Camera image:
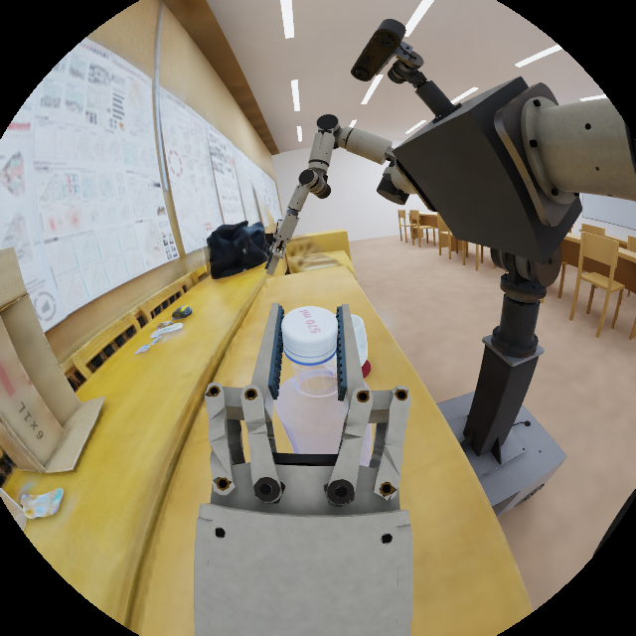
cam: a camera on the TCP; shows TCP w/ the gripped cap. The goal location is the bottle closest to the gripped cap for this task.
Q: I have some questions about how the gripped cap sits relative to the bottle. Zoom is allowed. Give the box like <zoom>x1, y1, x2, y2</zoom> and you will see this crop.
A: <zoom>270, 290, 370, 390</zoom>
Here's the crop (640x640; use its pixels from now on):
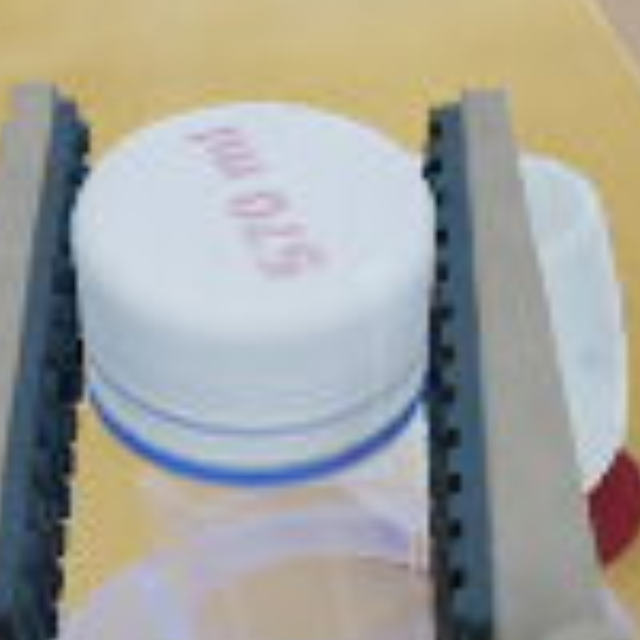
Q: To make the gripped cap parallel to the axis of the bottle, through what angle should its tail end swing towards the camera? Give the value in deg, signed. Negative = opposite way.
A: -14
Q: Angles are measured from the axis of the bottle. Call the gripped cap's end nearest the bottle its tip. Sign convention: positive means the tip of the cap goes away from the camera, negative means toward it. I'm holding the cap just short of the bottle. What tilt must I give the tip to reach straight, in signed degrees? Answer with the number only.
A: -14
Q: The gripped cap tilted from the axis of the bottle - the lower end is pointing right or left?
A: Left
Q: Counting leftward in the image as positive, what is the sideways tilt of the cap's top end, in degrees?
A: -8°
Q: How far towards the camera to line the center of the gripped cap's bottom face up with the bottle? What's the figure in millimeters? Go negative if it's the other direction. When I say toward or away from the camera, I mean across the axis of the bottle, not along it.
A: 3.6
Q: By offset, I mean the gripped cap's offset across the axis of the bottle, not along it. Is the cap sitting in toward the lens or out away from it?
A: out
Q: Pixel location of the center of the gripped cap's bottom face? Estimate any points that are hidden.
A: (257, 366)
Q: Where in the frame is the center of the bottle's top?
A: (270, 434)
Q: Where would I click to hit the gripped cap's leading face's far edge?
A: (239, 257)
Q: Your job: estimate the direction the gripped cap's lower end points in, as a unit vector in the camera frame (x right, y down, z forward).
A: [-0.01, 0.80, 0.60]
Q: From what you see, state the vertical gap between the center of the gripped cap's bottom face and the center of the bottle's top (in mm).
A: 5.9
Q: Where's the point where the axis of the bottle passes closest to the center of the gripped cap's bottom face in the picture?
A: (260, 384)
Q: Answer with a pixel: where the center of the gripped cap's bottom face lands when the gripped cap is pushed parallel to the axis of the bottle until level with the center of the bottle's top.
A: (267, 415)
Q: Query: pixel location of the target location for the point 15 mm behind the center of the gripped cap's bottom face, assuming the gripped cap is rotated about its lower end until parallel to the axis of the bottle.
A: (228, 230)
